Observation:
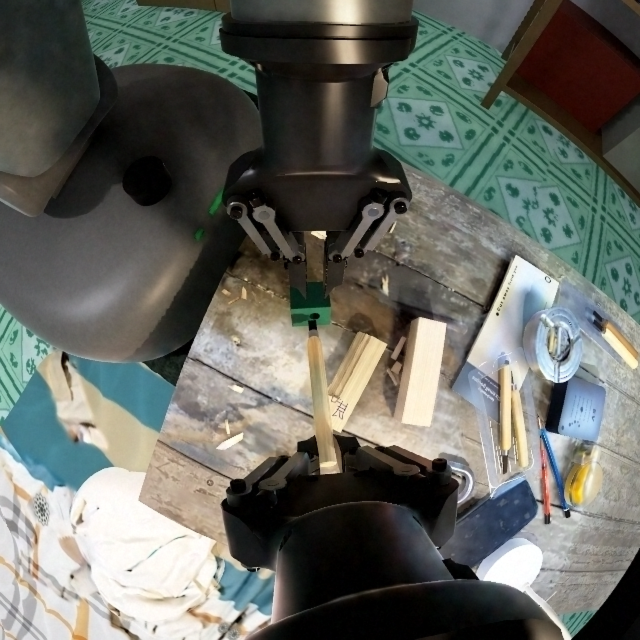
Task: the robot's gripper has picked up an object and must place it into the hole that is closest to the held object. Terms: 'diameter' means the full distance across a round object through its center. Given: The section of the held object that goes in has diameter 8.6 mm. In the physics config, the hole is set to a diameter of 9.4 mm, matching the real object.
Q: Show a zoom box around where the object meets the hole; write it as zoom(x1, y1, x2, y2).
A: zoom(260, 270, 360, 370)
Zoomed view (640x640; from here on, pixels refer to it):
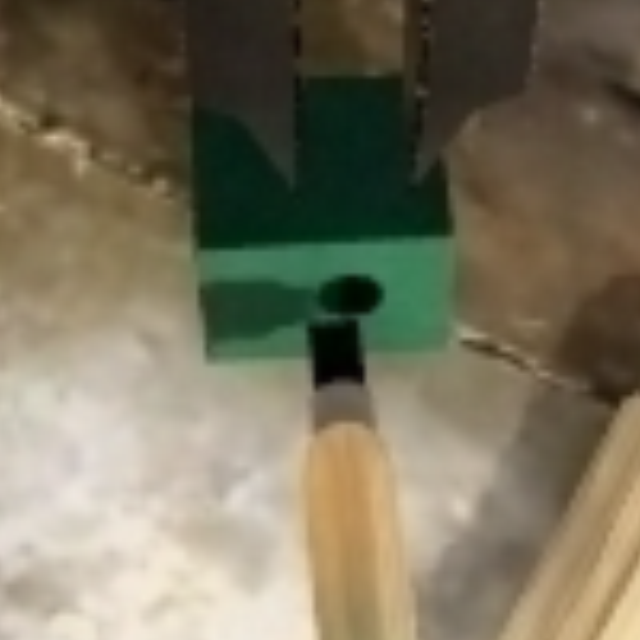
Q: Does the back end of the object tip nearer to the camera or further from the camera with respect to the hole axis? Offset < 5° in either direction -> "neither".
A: neither
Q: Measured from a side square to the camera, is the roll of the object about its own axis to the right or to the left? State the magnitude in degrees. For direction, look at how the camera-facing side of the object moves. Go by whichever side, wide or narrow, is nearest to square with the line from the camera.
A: Unclear from this view: probably between 17° left and 22° right. A closer look or another angle would help.
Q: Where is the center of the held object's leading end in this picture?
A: (332, 320)
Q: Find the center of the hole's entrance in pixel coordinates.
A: (349, 296)
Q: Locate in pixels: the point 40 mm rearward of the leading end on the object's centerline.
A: (359, 567)
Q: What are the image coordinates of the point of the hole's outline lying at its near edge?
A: (348, 275)
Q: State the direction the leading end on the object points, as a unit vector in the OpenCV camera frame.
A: [-0.10, -0.77, 0.63]
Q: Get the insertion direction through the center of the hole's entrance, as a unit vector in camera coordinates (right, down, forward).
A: [-0.07, -0.79, 0.61]
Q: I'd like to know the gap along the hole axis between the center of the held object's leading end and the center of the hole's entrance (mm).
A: 3.9 mm
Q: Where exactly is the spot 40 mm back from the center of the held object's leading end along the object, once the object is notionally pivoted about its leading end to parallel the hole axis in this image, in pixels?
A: (352, 572)
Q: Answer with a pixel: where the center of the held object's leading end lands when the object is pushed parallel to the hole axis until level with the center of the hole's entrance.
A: (331, 297)
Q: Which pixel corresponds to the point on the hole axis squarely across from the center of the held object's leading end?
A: (351, 318)
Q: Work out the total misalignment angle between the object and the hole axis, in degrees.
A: 2°
